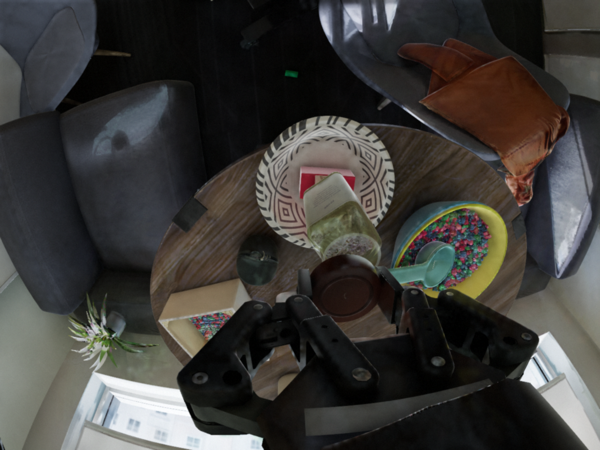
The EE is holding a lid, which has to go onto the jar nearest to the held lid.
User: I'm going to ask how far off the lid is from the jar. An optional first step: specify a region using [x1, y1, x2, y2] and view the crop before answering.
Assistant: [270, 180, 430, 340]
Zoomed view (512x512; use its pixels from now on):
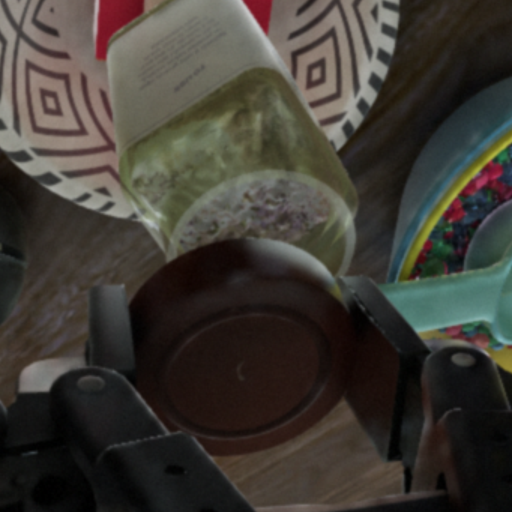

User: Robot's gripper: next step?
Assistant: Shift the lid 9.9 mm right and 8.8 mm toward the camera. Then push it straight on.

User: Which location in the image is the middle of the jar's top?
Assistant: (262, 254)

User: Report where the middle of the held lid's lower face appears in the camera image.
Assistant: (232, 333)

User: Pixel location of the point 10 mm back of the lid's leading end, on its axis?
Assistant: (241, 367)

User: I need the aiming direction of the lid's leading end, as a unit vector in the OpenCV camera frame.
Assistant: [-0.04, -0.46, 0.89]

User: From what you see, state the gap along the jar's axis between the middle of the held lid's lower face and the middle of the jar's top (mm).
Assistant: 10.6

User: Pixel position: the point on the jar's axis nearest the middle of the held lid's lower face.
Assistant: (273, 286)

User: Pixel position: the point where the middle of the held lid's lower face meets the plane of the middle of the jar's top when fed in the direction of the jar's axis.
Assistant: (224, 300)

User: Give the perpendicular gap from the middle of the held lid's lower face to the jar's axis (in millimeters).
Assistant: 13.2
